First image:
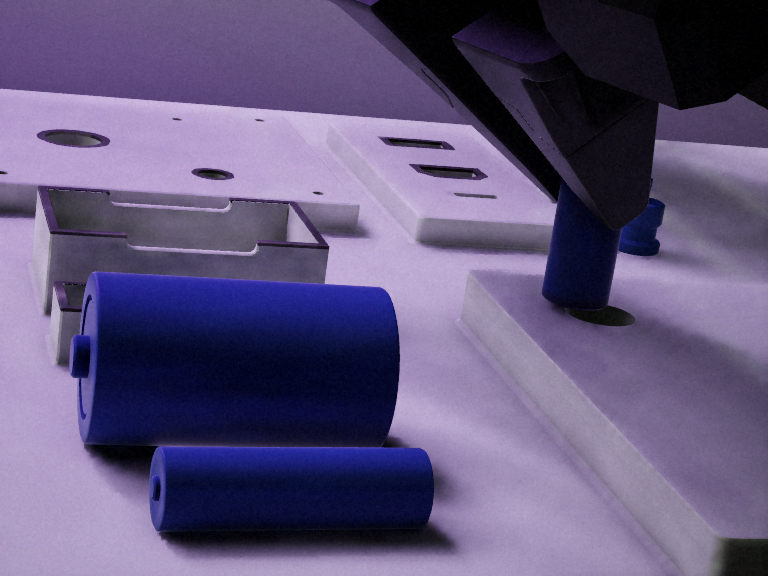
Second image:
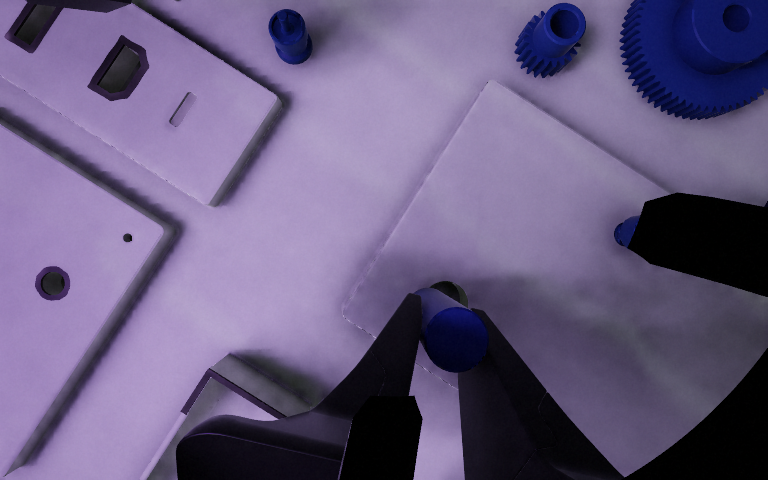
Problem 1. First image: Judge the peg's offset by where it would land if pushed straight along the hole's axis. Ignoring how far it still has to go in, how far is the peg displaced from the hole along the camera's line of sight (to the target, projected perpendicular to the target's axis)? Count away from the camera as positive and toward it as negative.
+2.3 mm
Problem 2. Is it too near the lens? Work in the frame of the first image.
No
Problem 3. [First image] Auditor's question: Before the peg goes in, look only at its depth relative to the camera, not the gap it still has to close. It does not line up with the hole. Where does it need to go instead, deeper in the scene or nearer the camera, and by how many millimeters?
Nearer the camera, 2.3 mm
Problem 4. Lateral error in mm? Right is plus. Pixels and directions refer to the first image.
-6.6 mm
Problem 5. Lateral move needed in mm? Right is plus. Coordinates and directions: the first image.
6.6 mm
